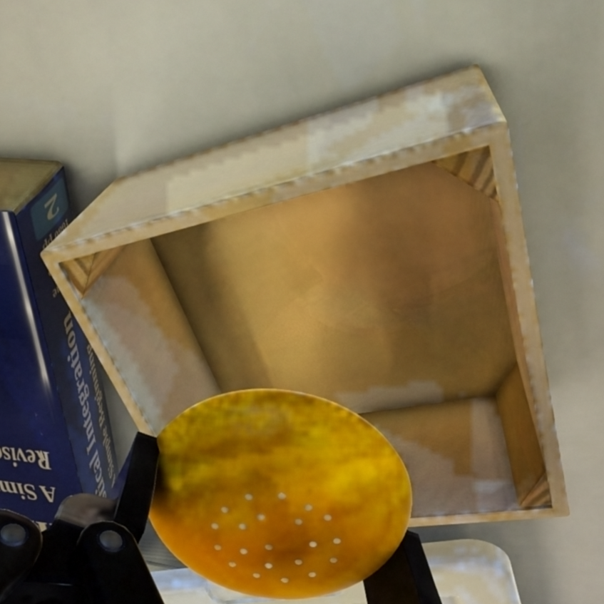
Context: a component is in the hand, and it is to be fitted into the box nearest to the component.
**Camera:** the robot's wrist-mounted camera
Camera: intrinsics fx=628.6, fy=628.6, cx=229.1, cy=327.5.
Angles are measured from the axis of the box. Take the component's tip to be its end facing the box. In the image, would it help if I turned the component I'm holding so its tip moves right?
Yes
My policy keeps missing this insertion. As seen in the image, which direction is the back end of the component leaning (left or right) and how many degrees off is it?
Right, 5 degrees
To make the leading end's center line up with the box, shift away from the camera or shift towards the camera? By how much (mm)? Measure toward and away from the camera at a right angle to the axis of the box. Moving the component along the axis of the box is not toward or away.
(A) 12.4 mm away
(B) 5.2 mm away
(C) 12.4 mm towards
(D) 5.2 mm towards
C
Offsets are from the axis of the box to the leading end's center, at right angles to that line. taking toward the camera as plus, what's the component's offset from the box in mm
-12.4 mm
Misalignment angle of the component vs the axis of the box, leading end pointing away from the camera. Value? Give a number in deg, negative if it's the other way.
1
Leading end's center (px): [274, 485]
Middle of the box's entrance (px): [312, 388]
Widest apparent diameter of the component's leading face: 257 px
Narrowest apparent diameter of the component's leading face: 179 px
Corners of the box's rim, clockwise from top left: [58, 262], [490, 141], [553, 508], [208, 533]
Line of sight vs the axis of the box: 39°
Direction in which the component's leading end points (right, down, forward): [0.14, -0.54, 0.83]
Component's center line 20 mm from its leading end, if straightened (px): [262, 543]
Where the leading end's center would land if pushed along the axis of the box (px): [290, 414]
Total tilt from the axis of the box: 5°
